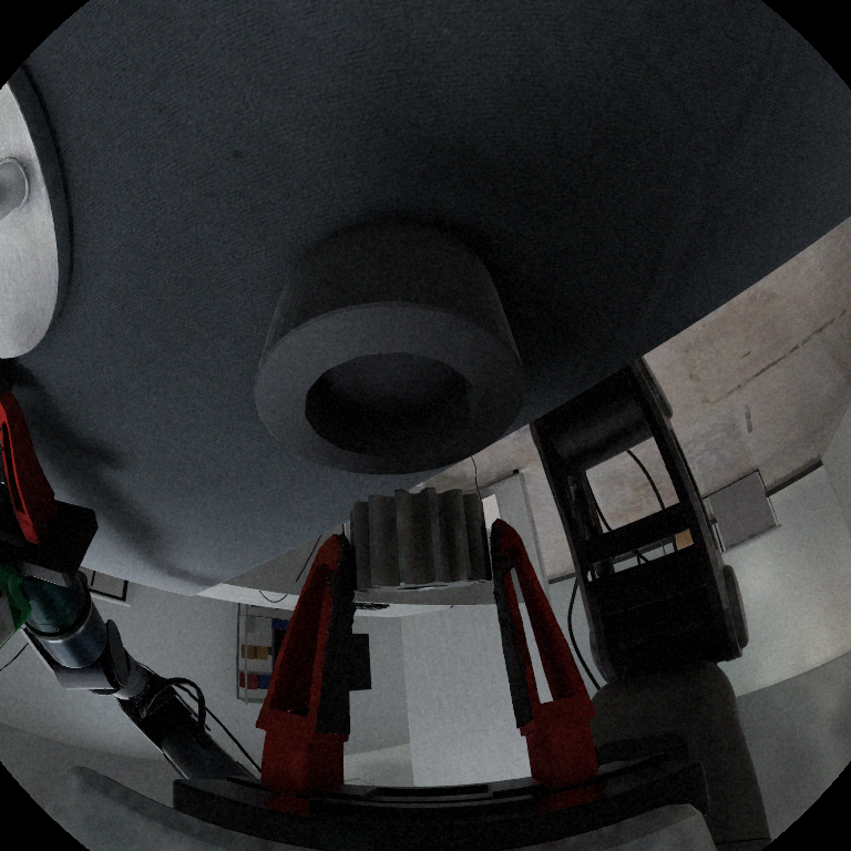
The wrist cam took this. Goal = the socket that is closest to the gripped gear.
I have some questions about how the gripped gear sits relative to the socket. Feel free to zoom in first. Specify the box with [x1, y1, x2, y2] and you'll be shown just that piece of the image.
[200, 200, 630, 630]
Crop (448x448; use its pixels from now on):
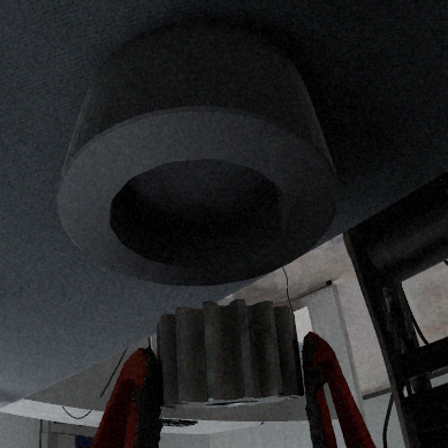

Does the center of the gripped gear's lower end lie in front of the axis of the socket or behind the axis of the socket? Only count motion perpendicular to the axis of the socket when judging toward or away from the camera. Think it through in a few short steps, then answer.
Leading end at (225, 320), socket at (199, 223)
Gap along the axis ≈ 11.3 mm
Pushed straight in, it lands at (223, 288)
Its miss has a component of 65.1 px away from the viewer
Scale that way ≈ 1.79 px/mm
Offset = 65.1 / 1.79 = 36.4 mm
So: behind

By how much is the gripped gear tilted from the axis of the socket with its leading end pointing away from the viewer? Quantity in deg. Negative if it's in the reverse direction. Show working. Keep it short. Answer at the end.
If it were straight, the gripped gear would be seen about 69° from end-on
It's seen about 75° from end-on
Its back end leans 75 - 69 = 6° away from the viewer, so its leading end points toward the viewer
So: -6

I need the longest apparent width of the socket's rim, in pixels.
180

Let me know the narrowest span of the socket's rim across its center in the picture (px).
107

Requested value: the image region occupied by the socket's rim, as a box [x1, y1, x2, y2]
[109, 159, 288, 267]

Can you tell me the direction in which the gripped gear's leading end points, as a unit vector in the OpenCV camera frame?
[-0.08, -0.88, 0.47]

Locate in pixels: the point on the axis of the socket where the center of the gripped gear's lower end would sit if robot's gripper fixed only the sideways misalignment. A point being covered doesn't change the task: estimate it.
(200, 263)
